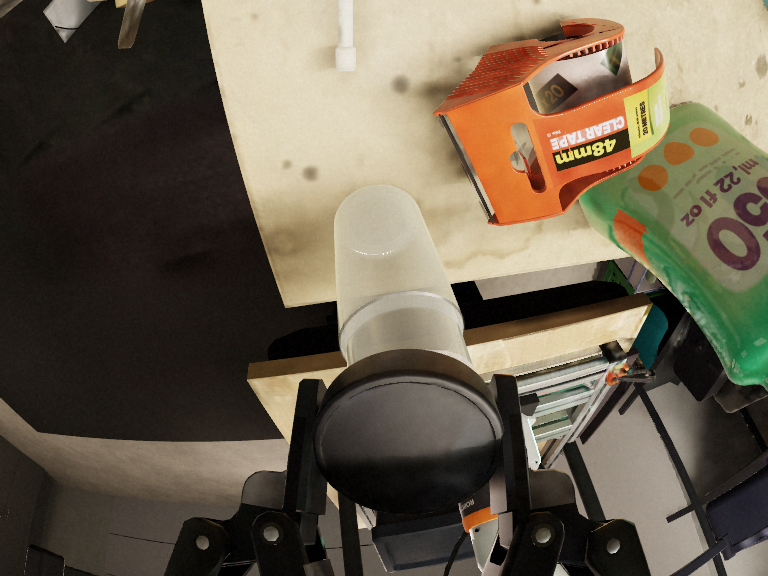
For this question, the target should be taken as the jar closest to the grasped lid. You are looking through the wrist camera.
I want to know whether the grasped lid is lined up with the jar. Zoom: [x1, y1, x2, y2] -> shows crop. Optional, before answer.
[250, 250, 540, 540]
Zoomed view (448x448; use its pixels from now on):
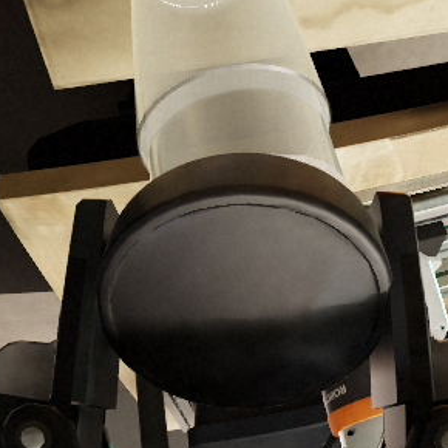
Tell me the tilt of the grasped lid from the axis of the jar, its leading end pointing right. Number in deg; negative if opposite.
6
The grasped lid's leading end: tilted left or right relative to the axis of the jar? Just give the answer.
right
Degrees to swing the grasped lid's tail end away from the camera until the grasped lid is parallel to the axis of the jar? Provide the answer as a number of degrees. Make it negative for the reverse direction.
27
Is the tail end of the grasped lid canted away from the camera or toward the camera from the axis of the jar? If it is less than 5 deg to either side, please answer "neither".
toward
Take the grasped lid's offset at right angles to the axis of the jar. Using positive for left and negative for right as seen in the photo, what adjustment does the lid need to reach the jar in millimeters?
-3.8 mm
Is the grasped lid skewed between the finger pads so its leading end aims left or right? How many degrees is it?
1 deg left
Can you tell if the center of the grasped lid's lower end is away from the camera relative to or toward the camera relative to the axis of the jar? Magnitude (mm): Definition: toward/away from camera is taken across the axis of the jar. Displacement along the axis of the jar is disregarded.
5.8 mm toward
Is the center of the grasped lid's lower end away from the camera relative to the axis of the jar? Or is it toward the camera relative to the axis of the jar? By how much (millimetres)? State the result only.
5.8 mm toward
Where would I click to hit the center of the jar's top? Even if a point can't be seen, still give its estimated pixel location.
(252, 215)
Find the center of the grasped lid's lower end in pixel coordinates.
(244, 275)
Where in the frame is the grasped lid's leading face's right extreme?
(381, 253)
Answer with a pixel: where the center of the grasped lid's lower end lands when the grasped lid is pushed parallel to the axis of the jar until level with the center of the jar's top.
(231, 204)
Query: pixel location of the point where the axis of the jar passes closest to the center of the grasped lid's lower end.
(266, 283)
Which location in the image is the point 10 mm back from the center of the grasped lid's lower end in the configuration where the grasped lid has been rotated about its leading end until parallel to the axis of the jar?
(253, 324)
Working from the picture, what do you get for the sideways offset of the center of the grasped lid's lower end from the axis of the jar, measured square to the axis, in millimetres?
7.0
